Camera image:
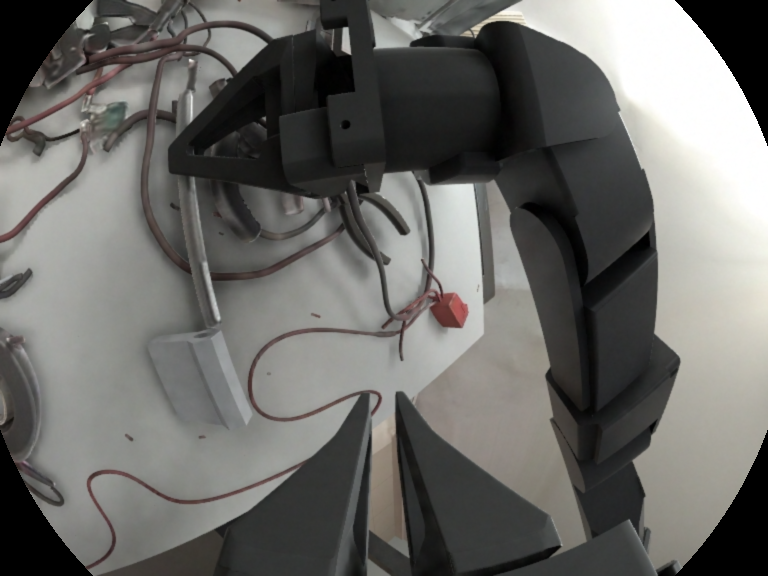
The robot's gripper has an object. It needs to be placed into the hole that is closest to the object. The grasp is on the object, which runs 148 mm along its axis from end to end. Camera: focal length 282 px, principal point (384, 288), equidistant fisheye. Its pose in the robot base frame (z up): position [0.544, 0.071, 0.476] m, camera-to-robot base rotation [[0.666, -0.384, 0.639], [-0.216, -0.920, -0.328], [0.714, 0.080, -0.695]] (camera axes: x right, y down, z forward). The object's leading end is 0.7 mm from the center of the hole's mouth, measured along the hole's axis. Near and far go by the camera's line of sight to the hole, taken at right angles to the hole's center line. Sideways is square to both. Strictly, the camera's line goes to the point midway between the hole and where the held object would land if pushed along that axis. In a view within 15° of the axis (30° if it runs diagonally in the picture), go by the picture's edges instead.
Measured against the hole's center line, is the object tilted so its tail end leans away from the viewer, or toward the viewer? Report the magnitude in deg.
toward, 1°
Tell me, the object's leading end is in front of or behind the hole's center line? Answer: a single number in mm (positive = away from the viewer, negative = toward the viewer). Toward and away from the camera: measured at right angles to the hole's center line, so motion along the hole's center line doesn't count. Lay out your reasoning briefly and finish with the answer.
Leading end at (214, 327), hole at (203, 335)
Gap along the axis ≈ 0.7 mm
Pushed straight in, it lands at (214, 329)
Its miss has a component of 2.0 px away from the viewer
Scale that way ≈ 0.52 px/mm
Offset = 2.0 / 0.52 = 3.8 mm
=> 3.8
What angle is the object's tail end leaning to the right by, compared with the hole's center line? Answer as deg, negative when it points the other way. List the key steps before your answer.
Leading end at (214, 327)
50 mm back along its center line: (192, 231)
If it were straight, that would be at (191, 231)
The difference has a component of 1.1 px to the right
At about 1.92 px/mm, that's 1.1 / 1.92 = 0.6 mm
Its tail end leans asin(0.6 / 50) = 1° that way, so its leading end points to the left
=> 1
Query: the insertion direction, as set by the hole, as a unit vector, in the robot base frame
[-0.12, -0.99, 0.00]
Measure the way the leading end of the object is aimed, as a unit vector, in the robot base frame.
[-0.13, -0.99, -0.01]
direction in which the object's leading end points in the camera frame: [0.12, 0.96, 0.25]
